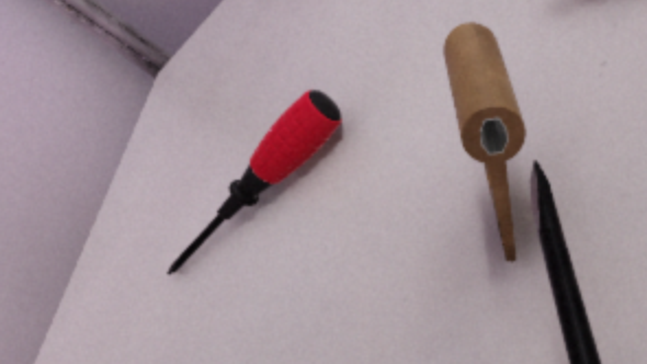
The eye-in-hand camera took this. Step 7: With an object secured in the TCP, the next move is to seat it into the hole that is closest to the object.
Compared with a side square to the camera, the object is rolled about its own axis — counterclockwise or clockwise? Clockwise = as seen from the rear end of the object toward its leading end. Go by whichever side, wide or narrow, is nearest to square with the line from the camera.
clockwise

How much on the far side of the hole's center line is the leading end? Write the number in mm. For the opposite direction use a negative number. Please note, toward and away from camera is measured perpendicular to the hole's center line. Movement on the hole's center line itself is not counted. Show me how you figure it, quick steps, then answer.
Leading end at (533, 170), hole at (493, 136)
Gap along the axis ≈ 27.3 mm
Pushed straight in, it lands at (511, 100)
Its miss has a component of 29.9 px towards the camera
Scale that way ≈ 3.76 px/mm
Offset = 29.9 / 3.76 = 8.0 mm
So: -8.0

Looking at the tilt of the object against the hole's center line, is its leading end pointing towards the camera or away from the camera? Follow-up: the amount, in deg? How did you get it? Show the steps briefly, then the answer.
If it were straight, the object would be seen about 38° from end-on
It's seen about 34° from end-on
Its rear end leans 38 - 34 = 4° towards the camera, so its leading end points away from the camera
So: 4° away
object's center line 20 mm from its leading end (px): (549, 231)
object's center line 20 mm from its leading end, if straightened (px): (554, 236)
